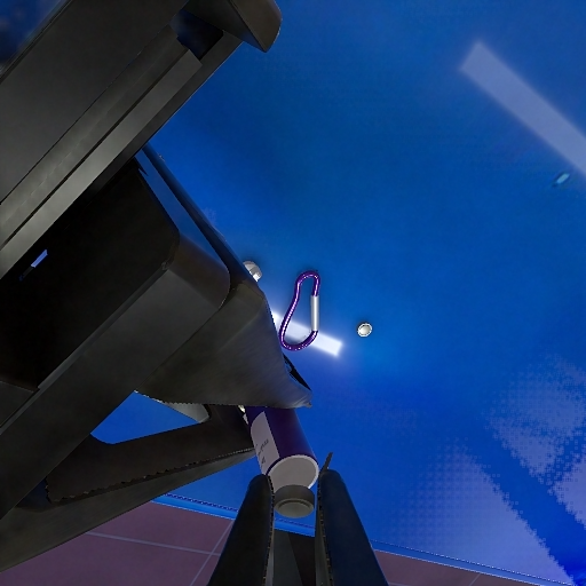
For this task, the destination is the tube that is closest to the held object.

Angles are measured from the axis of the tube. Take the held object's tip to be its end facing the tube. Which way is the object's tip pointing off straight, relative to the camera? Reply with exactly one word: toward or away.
toward
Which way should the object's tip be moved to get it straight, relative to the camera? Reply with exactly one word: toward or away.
away
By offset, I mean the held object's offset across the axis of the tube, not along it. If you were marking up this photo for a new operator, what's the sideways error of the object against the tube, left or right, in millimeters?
Left, 1 mm
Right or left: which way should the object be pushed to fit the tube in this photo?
It should be pushed to the right.
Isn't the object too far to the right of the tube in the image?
No
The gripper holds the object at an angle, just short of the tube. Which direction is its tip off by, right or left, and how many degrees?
Right, 18 degrees
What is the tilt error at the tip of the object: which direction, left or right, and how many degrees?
Right, 18°
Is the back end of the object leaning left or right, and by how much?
Left, 18°
